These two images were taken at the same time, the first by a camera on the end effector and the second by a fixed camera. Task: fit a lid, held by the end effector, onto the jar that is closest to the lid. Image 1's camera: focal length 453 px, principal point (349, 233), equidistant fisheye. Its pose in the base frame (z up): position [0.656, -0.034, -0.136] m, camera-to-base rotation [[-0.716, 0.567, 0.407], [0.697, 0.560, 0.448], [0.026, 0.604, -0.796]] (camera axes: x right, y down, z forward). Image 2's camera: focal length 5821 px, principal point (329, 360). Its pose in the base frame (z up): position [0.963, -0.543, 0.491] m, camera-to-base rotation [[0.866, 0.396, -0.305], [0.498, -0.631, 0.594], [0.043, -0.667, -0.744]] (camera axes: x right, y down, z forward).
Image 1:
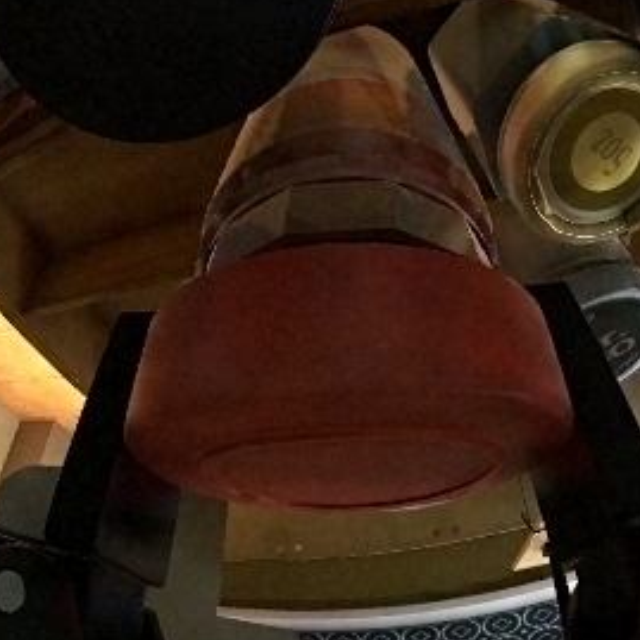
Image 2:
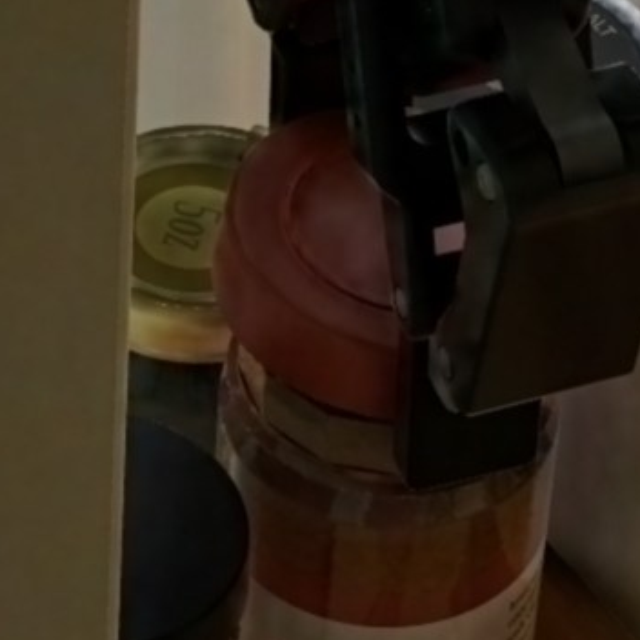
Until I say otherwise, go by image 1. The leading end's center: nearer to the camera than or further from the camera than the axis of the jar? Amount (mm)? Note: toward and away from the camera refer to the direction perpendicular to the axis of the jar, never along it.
nearer, 2.2 mm
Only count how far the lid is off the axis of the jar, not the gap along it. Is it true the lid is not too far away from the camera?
Yes
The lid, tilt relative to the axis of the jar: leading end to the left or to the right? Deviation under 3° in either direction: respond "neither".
neither
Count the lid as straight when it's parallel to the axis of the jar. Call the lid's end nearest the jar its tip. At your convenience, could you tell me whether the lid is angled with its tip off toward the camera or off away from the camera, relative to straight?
Toward
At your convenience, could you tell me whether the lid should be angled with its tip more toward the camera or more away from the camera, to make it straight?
Away
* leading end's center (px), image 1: (348, 377)
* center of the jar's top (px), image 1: (350, 358)
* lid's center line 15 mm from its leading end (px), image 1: (352, 481)
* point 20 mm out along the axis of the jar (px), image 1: (355, 482)
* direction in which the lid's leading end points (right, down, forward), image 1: [-0.03, -0.71, 0.70]
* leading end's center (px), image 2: (386, 292)
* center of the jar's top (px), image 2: (397, 309)
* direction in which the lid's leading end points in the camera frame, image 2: [-0.18, 0.69, 0.70]
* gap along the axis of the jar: 5.0 mm
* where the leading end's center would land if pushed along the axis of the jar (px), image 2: (384, 314)
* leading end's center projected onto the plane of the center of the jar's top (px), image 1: (347, 349)
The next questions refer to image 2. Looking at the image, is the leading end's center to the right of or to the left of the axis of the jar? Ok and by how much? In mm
left, 1.9 mm
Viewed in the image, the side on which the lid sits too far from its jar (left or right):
Left
